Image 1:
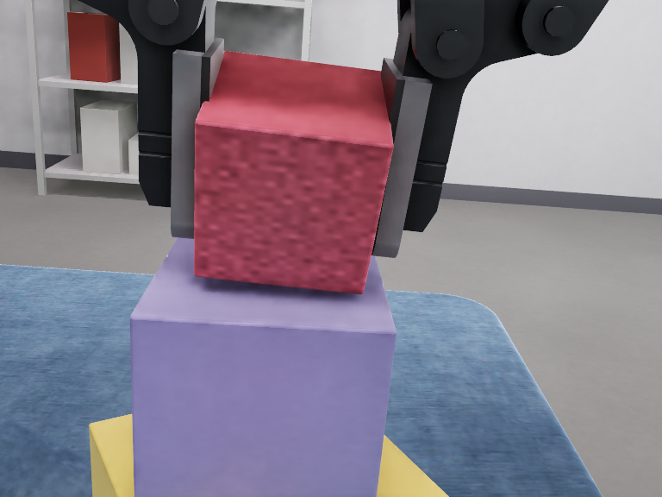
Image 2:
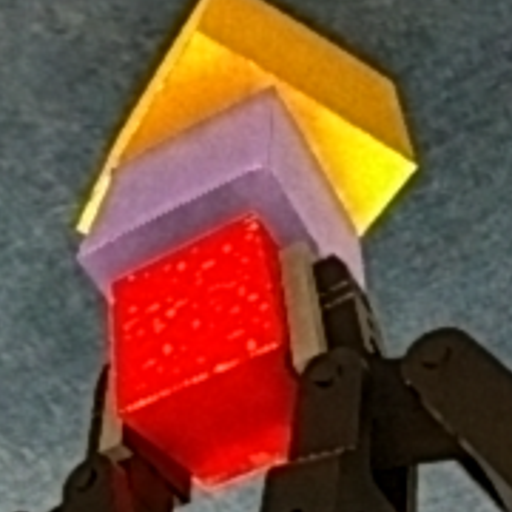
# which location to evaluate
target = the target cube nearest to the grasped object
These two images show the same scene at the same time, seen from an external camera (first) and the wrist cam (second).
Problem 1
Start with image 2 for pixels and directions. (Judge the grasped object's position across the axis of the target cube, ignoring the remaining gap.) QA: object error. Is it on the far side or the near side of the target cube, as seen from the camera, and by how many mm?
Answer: Near side, 5.2 mm

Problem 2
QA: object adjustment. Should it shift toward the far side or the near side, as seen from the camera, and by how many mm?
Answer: Far side, 5.2 mm

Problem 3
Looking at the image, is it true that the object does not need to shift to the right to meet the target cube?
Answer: No

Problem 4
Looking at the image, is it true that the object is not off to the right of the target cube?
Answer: Yes

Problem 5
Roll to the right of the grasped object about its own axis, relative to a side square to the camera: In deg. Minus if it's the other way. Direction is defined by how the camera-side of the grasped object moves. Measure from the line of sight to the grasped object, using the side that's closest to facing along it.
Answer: -23

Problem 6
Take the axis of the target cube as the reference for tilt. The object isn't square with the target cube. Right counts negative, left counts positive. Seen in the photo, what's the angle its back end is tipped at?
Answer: -12°

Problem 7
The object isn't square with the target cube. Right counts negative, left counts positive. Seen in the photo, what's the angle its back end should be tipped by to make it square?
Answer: 12°

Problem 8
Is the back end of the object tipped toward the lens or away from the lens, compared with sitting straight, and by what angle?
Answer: Away from the lens, 12°

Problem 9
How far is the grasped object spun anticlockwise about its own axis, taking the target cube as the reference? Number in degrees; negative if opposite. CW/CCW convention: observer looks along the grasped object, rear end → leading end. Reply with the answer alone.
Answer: -1
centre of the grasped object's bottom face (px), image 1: [285, 237]
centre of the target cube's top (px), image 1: [271, 274]
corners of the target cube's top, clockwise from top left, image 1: [178, 232], [374, 244], [398, 332], [127, 316]
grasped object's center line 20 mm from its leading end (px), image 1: [293, 159]
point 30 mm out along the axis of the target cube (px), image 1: [278, 139]
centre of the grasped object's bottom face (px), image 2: [220, 294]
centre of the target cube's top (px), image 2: [224, 296]
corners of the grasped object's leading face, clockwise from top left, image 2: [109, 282], [254, 210], [324, 306], [192, 365]
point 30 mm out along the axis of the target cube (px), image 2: [212, 378]
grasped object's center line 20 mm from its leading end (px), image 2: [231, 366]
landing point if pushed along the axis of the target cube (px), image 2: [223, 276]
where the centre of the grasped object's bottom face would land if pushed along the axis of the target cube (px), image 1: [283, 267]
